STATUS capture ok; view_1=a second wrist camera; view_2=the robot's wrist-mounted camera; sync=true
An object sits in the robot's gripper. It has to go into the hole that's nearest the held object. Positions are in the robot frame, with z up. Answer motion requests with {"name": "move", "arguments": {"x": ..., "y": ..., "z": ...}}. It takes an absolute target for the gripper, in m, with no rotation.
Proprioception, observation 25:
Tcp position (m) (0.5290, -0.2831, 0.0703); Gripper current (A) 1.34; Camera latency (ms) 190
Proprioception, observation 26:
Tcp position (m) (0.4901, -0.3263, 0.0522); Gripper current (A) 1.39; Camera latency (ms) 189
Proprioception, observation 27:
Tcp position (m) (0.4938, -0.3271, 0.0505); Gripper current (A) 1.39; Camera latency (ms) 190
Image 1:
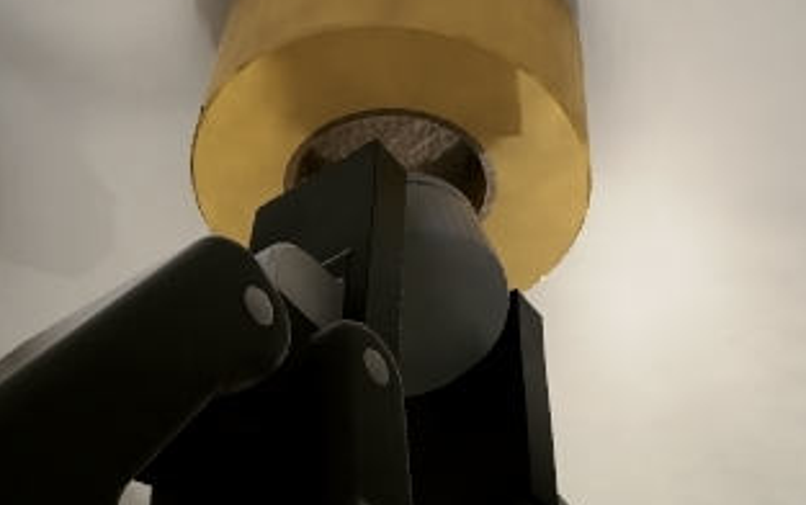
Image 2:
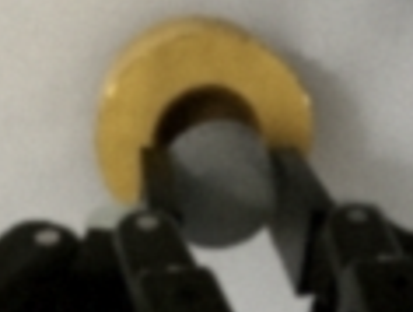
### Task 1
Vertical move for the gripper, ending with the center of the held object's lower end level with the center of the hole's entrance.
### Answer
{"name": "move", "arguments": {"x": 0.4938, "y": -0.3271, "z": 0.0345}}

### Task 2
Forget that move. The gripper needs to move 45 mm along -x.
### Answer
{"name": "move", "arguments": {"x": 0.4488, "y": -0.3271, "z": 0.0505}}
